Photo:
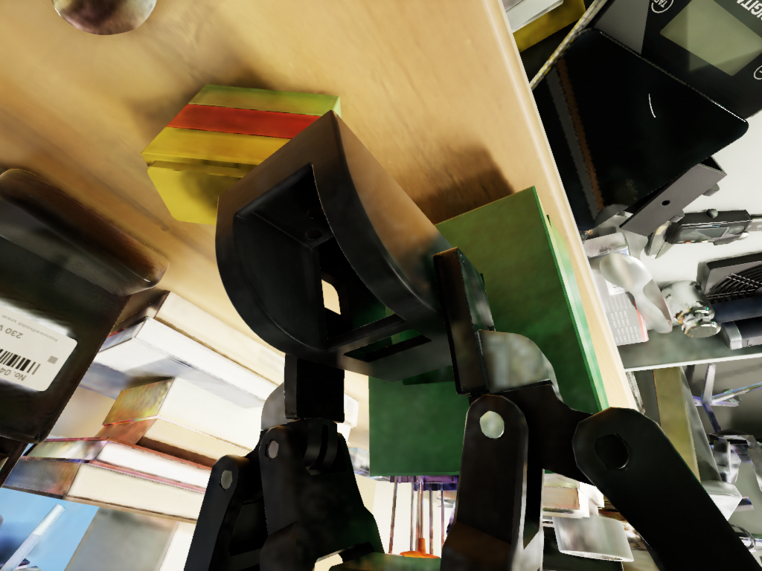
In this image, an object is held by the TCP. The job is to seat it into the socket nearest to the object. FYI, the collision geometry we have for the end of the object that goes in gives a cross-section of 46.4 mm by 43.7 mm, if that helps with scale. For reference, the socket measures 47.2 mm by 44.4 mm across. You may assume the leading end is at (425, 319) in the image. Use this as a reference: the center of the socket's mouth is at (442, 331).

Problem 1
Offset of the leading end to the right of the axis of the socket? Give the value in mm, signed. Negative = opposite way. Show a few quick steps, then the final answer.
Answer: Leading end at (425, 319), socket at (442, 331)
Gap along the axis ≈ 17.7 mm
Pushed straight in, it lands at (443, 330)
Its miss has a component of 1.4 px to the right
Scale that way ≈ 2.09 px/mm
Offset = 1.4 / 2.09 = 0.7 mm
Answer: 0.7
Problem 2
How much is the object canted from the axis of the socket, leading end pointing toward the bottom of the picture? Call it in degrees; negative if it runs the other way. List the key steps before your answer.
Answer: Leading end at (425, 319)
50 mm back along its center line: (352, 269)
If it were straight, that would be at (350, 270)
The difference has a component of 0.5 px toward the top of the picture
At about 2.88 px/mm, that's 0.5 / 2.88 = 0.2 mm
Its back end leans asin(0.2 / 50) = 0° that way
Answer: 0
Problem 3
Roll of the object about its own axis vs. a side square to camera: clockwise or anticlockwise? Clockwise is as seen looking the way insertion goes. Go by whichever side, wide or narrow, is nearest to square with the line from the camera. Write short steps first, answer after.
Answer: Across its leading end, its midline runs from (382, 338) to (474, 297)
Square to the camera, that would run from (395, 362) to (455, 275)
So it's rolled about 36° clockwise
Answer: Clockwise
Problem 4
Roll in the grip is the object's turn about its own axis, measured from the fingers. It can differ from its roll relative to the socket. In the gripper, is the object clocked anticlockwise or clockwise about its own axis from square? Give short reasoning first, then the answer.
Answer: Across its leading end, its midline runs from (382, 338) to (474, 297)
Square in the fingers, that would run from (381, 331) to (477, 304)
So it's rolled about 9° anticlockwise
Answer: Anticlockwise
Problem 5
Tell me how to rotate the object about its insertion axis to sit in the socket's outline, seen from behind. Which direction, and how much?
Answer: Clockwise, 10 degrees
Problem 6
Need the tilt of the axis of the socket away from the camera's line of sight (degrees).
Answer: 29°
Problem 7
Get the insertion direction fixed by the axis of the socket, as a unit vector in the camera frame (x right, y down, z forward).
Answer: [0.55, 0.37, 0.75]
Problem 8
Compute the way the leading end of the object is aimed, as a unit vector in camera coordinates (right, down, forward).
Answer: [0.54, 0.38, 0.75]
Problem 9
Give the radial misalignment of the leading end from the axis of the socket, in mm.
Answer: 0.7 mm
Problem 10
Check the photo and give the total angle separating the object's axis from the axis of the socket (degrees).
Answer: 1°
